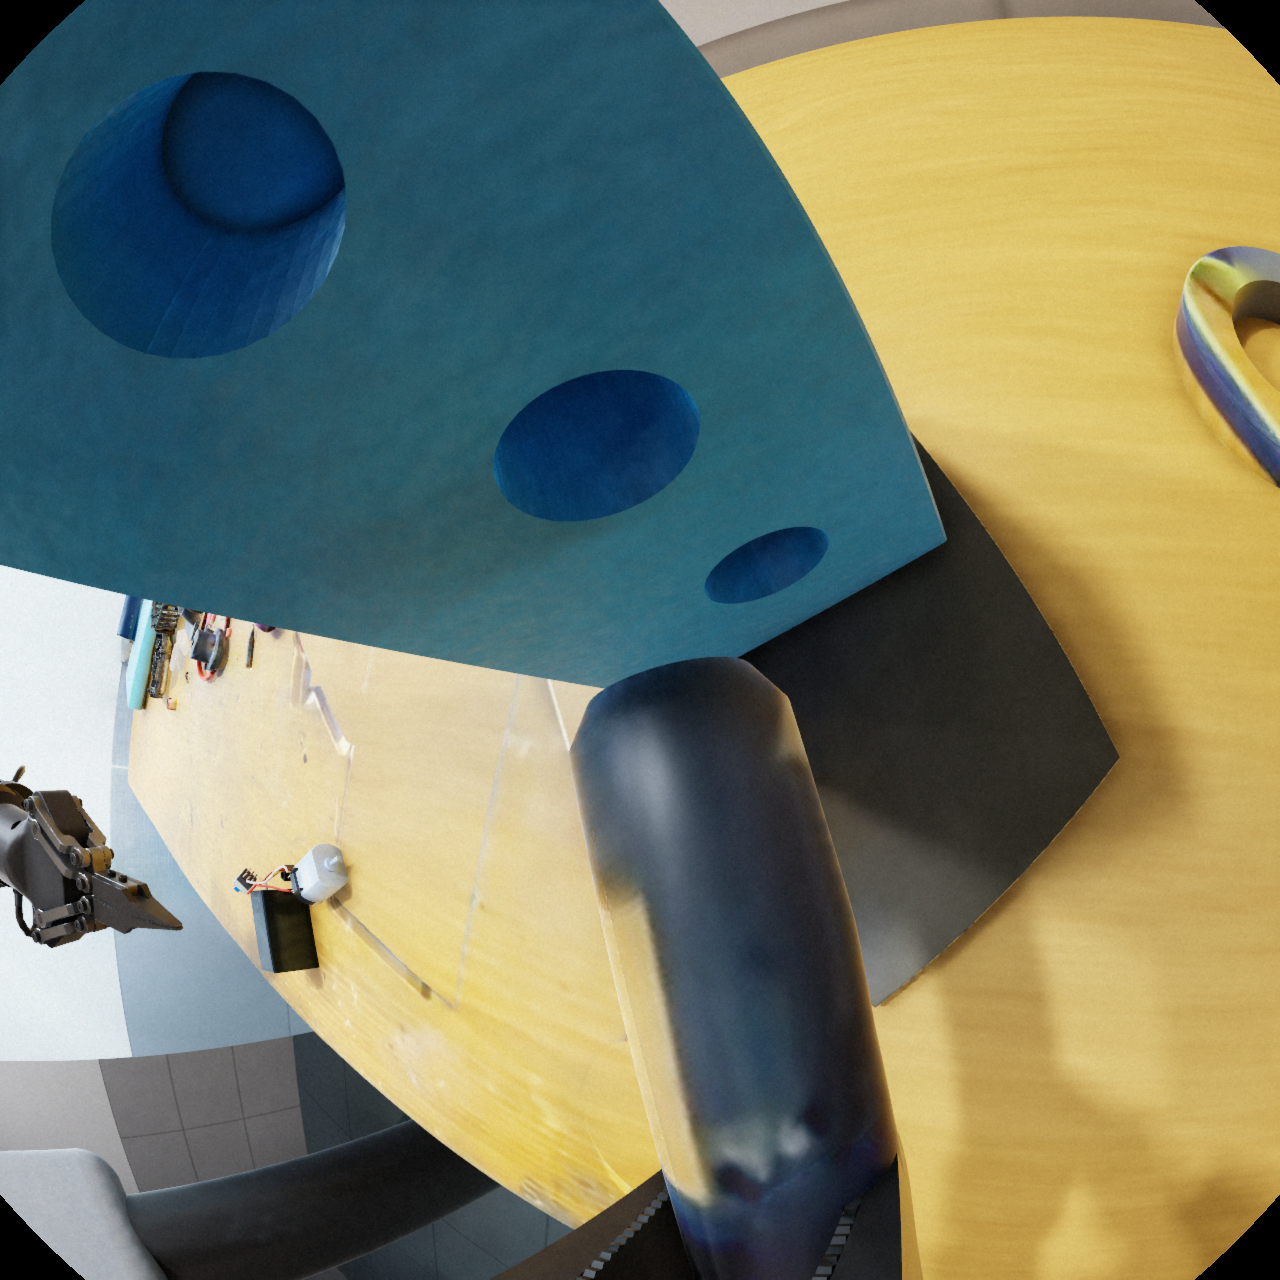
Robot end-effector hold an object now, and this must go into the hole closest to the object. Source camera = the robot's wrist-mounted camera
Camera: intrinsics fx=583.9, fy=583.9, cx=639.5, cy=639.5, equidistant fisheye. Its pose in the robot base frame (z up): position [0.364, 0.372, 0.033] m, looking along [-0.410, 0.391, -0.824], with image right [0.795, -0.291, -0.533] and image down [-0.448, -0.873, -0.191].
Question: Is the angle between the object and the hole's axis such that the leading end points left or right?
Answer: Right

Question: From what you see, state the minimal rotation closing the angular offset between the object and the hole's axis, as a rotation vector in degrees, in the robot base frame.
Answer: [2, 0, 4]

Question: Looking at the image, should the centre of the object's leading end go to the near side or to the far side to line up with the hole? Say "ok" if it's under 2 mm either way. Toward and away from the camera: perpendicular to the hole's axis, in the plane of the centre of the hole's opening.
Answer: Near side

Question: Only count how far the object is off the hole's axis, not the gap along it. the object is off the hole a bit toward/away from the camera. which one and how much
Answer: away, 6 mm

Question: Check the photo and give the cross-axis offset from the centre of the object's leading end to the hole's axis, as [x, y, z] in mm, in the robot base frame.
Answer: [3.4, 0.0, 4.6]

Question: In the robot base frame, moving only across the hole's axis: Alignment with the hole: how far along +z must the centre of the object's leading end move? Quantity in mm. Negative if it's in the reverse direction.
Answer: 5

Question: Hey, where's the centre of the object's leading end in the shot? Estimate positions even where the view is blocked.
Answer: (670, 692)

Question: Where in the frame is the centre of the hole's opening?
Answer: (600, 454)

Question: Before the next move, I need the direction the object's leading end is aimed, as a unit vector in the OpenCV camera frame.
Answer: [-0.21, -0.89, 0.39]

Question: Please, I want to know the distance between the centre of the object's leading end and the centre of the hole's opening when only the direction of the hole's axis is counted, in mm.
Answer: 25

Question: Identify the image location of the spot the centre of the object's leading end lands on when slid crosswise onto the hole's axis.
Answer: (677, 669)

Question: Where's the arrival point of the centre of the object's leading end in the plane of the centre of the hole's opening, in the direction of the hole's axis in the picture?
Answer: (600, 488)
